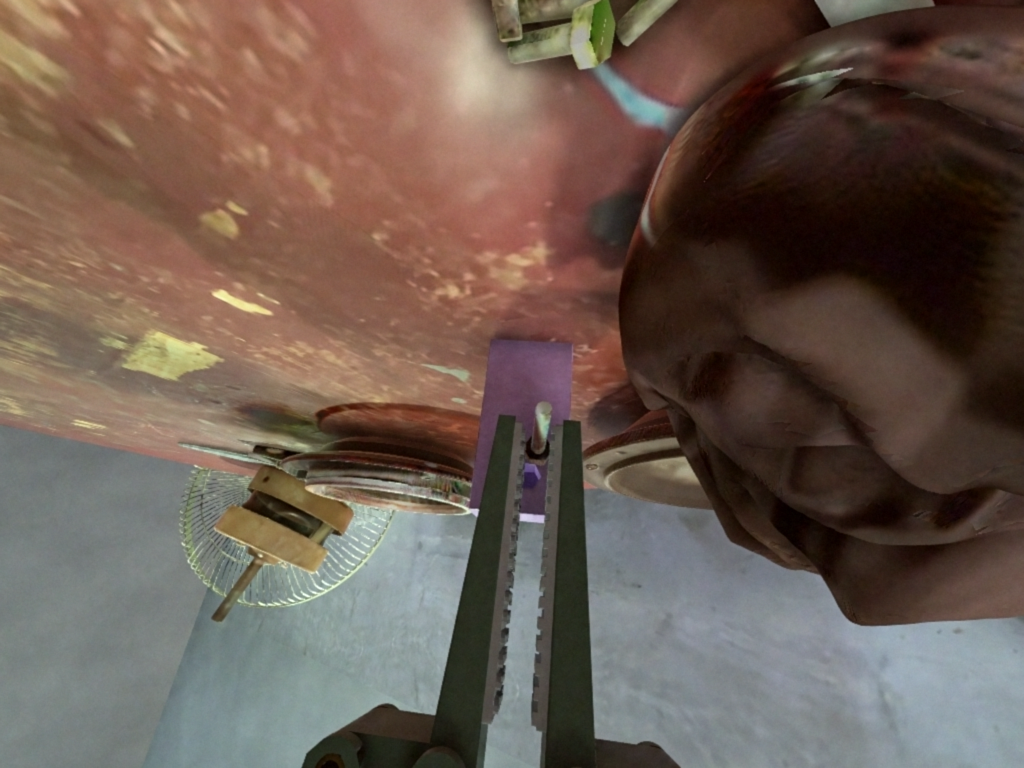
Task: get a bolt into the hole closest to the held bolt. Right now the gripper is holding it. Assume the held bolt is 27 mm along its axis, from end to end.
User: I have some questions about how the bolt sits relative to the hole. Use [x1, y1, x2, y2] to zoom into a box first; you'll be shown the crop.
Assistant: [470, 390, 600, 520]
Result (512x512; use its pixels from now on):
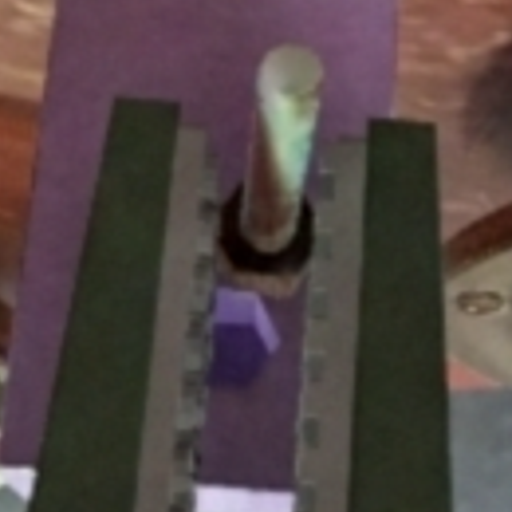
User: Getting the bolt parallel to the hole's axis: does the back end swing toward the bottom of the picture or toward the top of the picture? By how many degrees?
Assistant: down, 10.5°
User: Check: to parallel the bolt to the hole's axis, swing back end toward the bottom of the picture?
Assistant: yes
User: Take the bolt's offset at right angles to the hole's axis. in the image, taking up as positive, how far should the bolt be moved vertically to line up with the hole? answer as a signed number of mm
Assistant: -1 mm
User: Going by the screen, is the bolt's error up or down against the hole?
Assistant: The error is up on the screen.
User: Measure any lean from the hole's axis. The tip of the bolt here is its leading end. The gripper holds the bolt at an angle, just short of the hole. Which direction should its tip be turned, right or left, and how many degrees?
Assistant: Right, 2.6 degrees
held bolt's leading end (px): (264, 249)
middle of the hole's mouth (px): (223, 337)
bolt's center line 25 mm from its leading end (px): (278, 84)
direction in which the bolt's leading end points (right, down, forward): [0.01, 0.57, 0.82]
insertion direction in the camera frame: [0.06, 0.41, 0.91]
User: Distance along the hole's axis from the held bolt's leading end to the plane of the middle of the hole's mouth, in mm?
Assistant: Unclear from nearly end-on: roughly 12 to 28 mm. A side view would help.
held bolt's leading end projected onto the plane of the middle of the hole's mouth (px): (266, 320)
